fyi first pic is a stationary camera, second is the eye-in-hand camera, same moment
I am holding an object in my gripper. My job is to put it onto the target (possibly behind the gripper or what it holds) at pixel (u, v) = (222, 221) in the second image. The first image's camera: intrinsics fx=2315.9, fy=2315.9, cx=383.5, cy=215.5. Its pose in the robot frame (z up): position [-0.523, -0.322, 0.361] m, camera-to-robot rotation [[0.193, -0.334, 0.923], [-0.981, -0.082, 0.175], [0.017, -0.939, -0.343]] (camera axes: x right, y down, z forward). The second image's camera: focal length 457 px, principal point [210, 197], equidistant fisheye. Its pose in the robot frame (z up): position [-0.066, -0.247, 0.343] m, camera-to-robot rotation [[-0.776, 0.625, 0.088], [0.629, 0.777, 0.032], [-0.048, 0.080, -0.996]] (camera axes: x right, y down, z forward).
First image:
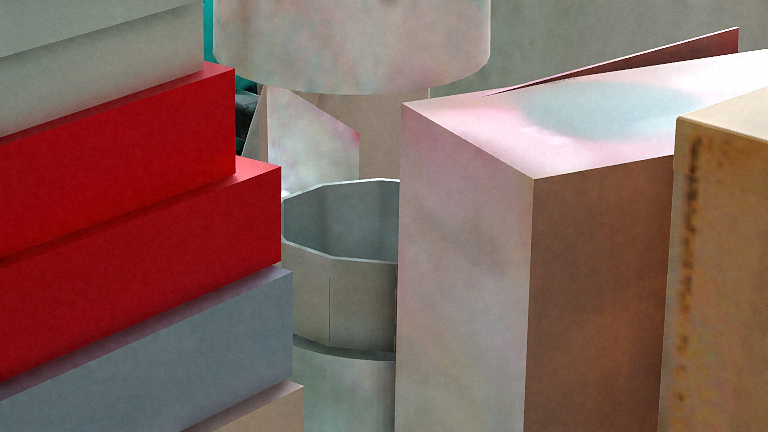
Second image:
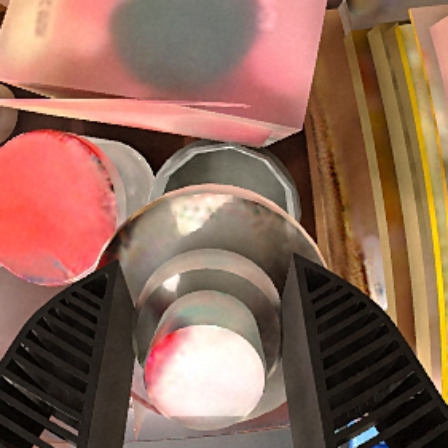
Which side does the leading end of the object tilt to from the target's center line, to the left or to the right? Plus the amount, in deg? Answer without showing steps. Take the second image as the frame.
1.3 degrees left
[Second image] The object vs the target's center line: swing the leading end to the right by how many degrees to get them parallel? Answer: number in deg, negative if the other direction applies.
1.3
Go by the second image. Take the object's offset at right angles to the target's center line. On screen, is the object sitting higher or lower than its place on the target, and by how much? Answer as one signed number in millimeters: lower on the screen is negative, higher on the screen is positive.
-16.0 mm
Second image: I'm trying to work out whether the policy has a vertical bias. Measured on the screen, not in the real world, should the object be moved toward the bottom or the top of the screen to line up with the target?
Top
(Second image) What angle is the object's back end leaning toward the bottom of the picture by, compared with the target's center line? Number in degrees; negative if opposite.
-1.2
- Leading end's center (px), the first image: [351, 50]
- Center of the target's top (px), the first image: [387, 218]
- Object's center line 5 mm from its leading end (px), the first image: [351, 28]
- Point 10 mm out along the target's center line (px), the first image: [388, 176]
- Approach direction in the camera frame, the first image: [-0.02, 0.94, 0.34]
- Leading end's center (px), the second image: [211, 293]
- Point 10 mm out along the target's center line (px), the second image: [221, 225]
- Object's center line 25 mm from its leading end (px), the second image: [209, 322]
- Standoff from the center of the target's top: 34.8 mm
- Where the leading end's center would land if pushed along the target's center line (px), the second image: [216, 265]
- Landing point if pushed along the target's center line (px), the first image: [349, 197]
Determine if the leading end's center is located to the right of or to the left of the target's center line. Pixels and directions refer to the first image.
Left
